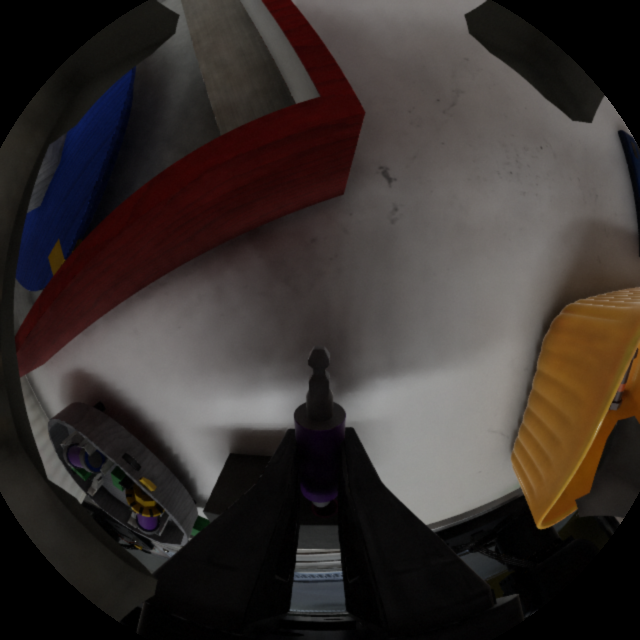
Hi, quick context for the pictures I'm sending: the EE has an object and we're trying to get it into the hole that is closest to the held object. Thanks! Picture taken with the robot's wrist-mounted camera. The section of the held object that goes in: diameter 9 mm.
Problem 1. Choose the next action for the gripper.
Swing the object's tail end 3 degrees to the left, pivoting on its leading end. Move the object 1.8 mm to the right. Then guide it straight in.

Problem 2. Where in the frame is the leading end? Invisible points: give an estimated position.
[321, 502]

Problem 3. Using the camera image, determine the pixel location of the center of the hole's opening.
[325, 506]

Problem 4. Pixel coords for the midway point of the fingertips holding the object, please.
[320, 438]

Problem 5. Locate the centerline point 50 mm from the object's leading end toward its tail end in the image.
[320, 430]

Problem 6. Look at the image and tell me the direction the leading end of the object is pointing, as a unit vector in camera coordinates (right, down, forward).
[0.01, 0.96, 0.28]

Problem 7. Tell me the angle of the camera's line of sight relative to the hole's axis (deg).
32 degrees

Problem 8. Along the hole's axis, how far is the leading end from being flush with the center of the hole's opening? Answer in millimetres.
4.6 mm

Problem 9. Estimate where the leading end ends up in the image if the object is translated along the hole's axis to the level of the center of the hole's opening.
[321, 507]

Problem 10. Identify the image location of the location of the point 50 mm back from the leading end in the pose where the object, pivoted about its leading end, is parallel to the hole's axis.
[311, 429]
